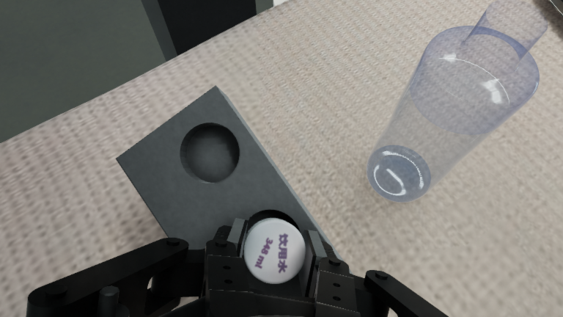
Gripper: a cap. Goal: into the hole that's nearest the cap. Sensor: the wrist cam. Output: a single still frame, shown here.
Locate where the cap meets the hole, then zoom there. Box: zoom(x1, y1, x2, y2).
zoom(200, 150, 340, 290)
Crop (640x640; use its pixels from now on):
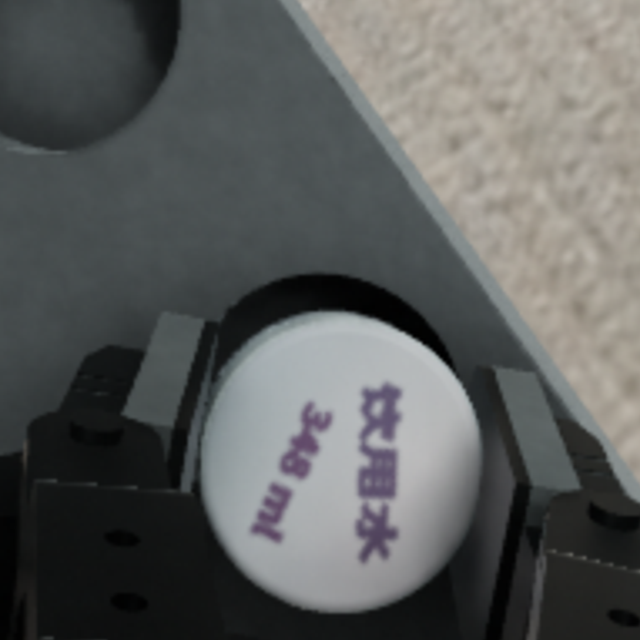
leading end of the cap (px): [330, 446]
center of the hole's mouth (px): [321, 416]
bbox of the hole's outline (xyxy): [180, 273, 464, 560]
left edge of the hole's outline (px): [180, 414]
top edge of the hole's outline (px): [321, 273]
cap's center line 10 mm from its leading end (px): [334, 452]
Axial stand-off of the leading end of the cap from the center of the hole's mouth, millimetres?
Hard to tell from nearly end-on: about 0 to 20 mm. A look from the side would settle it.
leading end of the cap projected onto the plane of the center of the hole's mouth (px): [336, 434]
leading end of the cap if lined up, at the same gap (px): [315, 428]
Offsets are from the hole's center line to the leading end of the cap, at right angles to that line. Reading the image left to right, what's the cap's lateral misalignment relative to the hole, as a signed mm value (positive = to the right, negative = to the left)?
+1.7 mm
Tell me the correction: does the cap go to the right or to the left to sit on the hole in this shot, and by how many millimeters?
To the left, 1.7 millimeters
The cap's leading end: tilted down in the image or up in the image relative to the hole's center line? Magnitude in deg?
8.0° down
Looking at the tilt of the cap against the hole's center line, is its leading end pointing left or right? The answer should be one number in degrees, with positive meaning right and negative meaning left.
-8.5
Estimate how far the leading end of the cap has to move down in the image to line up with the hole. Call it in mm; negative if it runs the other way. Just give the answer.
-2.1
